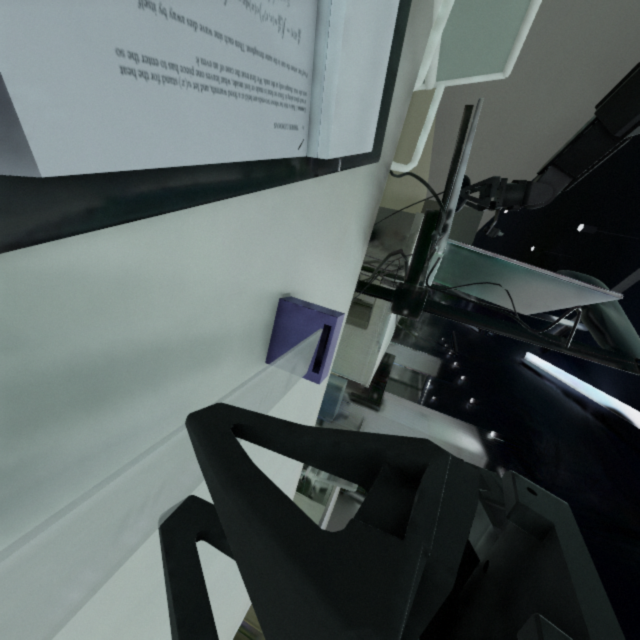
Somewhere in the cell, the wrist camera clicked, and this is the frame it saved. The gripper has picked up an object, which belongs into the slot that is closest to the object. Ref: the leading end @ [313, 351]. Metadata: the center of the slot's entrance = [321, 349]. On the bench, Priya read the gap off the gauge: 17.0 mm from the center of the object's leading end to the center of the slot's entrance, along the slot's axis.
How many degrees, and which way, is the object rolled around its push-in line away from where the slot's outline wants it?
6° clockwise.
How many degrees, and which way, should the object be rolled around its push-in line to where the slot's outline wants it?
6° counterclockwise.
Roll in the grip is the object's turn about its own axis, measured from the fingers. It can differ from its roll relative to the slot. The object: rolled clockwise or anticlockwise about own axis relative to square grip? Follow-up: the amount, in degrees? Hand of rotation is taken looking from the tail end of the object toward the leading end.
0 degrees
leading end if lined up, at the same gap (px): [315, 354]
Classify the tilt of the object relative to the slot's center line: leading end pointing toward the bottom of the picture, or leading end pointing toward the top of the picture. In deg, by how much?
up, 1 degree
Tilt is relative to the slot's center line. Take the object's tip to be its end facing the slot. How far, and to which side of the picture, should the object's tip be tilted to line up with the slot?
3° to the right
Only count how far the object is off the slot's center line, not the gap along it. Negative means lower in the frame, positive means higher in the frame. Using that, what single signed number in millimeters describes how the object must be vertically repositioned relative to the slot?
-2.7 mm
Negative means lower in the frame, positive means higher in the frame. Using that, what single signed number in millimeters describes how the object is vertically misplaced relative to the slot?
+2.7 mm
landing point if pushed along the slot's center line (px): [319, 346]
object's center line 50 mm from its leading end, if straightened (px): [289, 368]
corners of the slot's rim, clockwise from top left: [324, 323], [331, 326], [318, 374], [311, 371]
